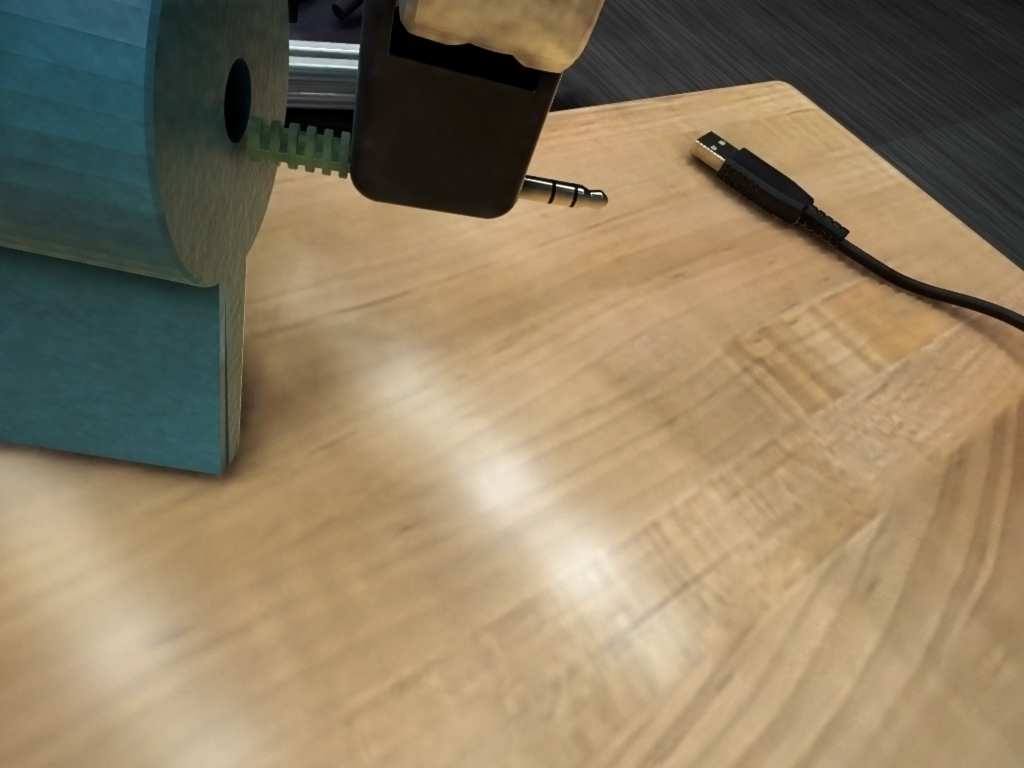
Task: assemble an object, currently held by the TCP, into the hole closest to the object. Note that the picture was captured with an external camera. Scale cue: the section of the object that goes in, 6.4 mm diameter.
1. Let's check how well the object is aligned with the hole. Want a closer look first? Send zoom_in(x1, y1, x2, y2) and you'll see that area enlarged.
zoom_in(130, 0, 360, 230)
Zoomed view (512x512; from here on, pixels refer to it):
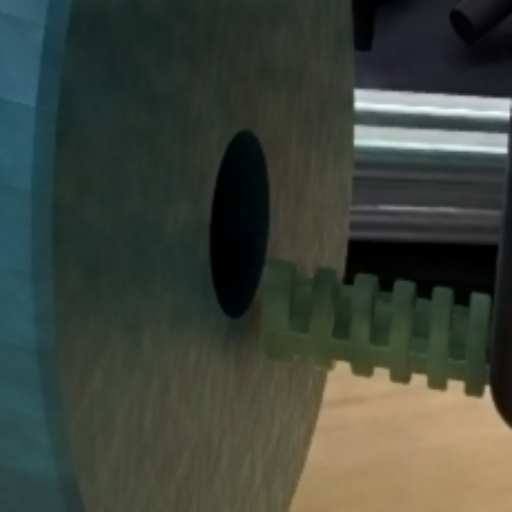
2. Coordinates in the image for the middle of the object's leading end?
(268, 309)
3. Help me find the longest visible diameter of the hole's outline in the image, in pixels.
189
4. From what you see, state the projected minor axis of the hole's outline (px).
59
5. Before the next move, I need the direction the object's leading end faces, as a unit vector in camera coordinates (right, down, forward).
[-0.96, -0.08, -0.28]
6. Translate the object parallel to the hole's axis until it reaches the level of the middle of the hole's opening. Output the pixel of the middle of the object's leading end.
(247, 304)
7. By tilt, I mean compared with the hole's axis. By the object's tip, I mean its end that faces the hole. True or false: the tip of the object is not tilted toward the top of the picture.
True
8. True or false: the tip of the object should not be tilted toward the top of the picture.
False
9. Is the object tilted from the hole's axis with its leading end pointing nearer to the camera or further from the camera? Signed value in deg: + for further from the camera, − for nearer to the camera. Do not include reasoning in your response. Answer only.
-8
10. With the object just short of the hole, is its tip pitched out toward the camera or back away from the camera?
Out toward the camera
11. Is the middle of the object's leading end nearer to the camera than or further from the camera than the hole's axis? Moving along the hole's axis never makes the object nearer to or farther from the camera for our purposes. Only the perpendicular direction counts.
further
